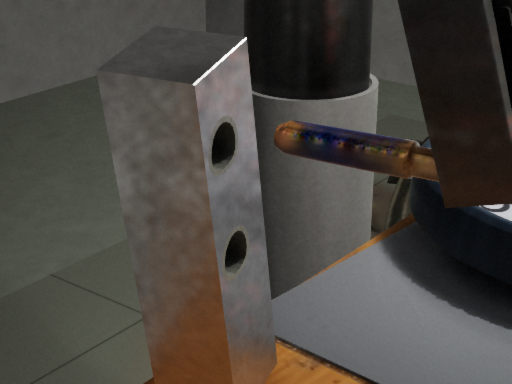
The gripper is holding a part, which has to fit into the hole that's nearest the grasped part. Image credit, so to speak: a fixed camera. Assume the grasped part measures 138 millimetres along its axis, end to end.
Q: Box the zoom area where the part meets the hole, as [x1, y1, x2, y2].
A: [130, 0, 440, 310]
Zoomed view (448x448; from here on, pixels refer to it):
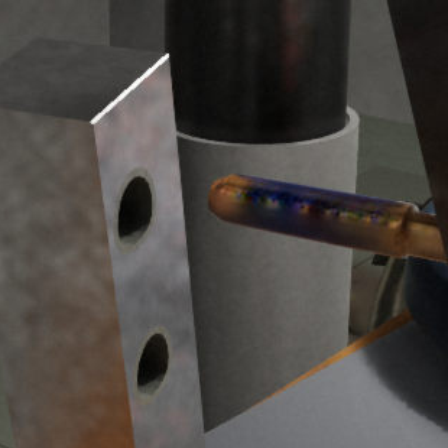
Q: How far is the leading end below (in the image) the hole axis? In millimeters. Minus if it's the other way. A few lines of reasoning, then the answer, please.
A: Leading end at (215, 196), hole at (135, 212)
Gap along the axis ≈ 24.3 mm
Pushed straight in, it lands at (121, 181)
Its miss has a component of 29.0 px up in the image
Scale that way ≈ 4.22 px/mm
Offset = 29.0 / 4.22 = 6.9 mm
So: -6.9
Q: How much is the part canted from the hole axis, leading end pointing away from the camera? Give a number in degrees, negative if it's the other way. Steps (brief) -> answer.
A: If it were straight, the part would be seen about 67° from end-on
It's seen about 64° from end-on
Its rear end leans 67 - 64 = 3° closer to the camera, so its leading end points farther from the camera
So: 3
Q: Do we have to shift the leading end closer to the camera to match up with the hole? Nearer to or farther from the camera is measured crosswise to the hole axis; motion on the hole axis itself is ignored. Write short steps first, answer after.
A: Leading end at (215, 196), hole at (135, 212)
Gap along the axis ≈ 24.3 mm
Pushed straight in, it lands at (121, 181)
Its miss has a component of 18.9 px closer to the camera
Scale that way ≈ 1.91 px/mm
Offset = 18.9 / 1.91 = 9.9 mm
So: no
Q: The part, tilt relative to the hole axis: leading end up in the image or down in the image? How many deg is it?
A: up, 2°
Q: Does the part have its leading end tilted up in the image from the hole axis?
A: yes
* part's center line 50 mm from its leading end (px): (424, 237)
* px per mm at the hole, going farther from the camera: 1.9
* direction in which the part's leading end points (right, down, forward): [-0.87, -0.20, 0.45]
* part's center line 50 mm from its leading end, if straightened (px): (429, 231)
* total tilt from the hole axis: 3°
